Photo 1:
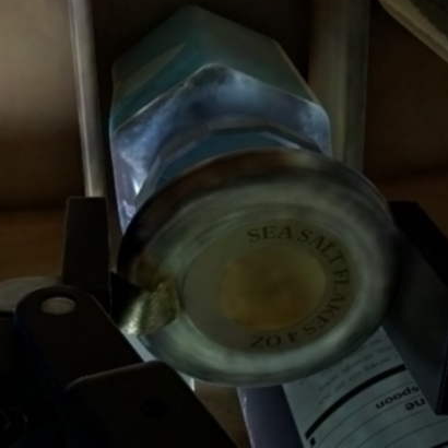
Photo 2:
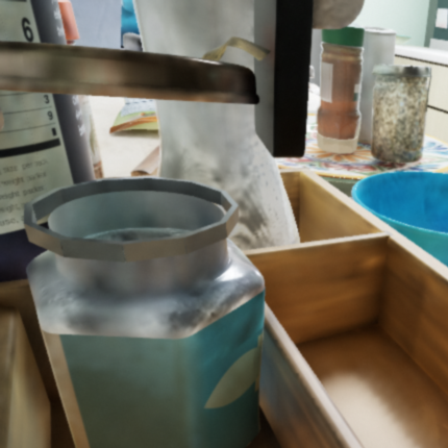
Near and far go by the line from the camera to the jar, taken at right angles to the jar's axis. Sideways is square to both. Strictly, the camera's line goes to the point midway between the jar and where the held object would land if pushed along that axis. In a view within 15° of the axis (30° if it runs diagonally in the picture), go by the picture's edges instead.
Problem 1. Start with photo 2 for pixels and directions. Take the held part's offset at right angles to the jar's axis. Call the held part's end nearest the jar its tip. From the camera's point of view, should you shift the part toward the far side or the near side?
The far side
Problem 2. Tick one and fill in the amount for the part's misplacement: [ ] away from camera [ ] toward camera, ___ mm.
Toward camera, 5.0 mm
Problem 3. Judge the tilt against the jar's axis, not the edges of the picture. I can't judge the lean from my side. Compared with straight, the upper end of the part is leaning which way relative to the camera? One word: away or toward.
away
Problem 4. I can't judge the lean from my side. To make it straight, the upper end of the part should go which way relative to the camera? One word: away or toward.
toward
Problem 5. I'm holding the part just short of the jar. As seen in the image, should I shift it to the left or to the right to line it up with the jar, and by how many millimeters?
To the left, 1.8 mm
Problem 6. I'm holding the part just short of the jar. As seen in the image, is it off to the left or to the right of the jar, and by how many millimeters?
To the right, 1.8 mm
